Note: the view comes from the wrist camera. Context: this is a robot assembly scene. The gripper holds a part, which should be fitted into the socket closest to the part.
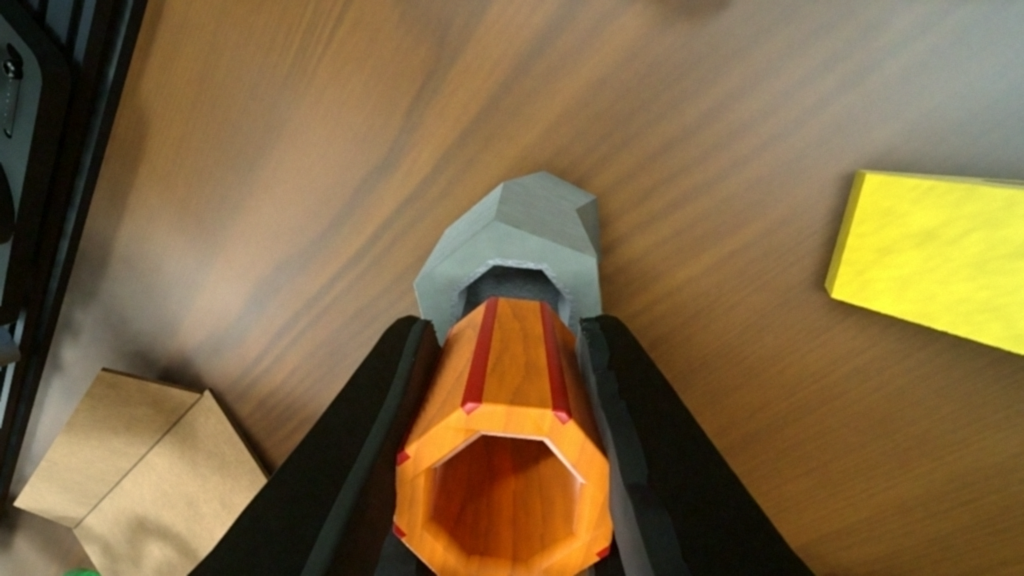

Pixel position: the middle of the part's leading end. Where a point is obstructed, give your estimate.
[512, 360]
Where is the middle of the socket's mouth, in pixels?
[512, 319]
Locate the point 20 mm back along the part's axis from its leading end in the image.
[509, 426]
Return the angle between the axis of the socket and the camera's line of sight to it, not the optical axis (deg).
25
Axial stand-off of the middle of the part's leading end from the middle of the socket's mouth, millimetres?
19.9 mm
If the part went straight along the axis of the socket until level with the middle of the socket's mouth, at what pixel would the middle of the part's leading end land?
[514, 310]
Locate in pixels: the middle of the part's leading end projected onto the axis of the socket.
[509, 371]
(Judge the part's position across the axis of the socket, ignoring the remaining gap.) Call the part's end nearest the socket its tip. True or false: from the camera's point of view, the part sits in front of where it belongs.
True
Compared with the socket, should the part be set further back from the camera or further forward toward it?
Further back
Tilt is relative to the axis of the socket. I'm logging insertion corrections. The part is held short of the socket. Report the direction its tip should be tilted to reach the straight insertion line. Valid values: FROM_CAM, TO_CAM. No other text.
TO_CAM
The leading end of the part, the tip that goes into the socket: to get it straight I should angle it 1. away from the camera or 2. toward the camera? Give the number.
2
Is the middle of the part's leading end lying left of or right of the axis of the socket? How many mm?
0.4 mm right
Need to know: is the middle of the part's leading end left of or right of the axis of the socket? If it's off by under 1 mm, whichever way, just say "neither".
neither
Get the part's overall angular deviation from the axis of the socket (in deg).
6
